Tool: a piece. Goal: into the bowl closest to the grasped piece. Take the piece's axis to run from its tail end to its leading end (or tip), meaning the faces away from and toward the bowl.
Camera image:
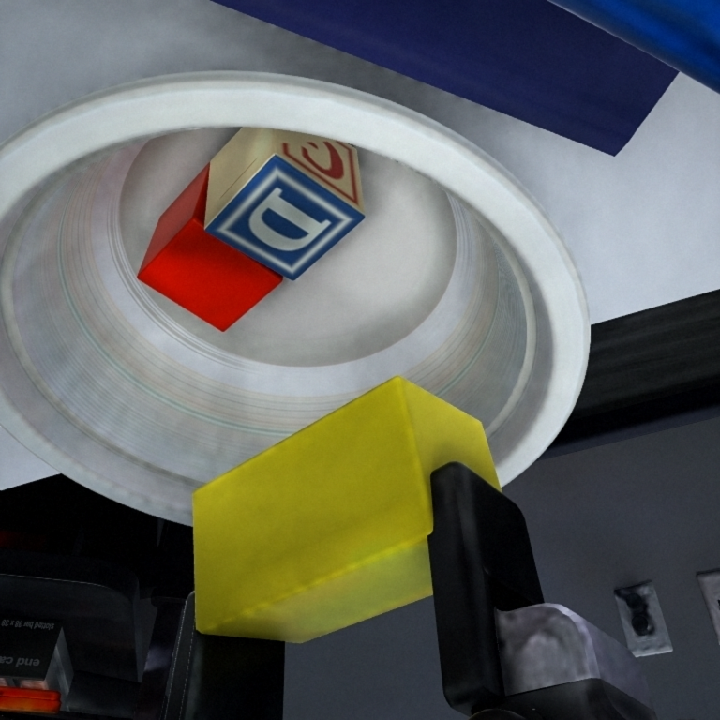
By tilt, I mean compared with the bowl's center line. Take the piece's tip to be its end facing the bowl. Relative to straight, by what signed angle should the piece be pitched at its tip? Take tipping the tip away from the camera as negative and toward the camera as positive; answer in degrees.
-8°
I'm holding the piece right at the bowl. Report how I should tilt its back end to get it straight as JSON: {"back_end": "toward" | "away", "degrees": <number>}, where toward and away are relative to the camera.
{"back_end": "toward", "degrees": 8}
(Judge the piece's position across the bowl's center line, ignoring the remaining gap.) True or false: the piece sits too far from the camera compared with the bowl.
False
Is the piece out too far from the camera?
No
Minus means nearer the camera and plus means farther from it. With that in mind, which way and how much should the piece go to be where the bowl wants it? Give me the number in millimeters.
+16.8 mm
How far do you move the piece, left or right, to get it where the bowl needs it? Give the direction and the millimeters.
16.3 mm left
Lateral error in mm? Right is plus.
16.3 mm
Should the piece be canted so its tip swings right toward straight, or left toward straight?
Right
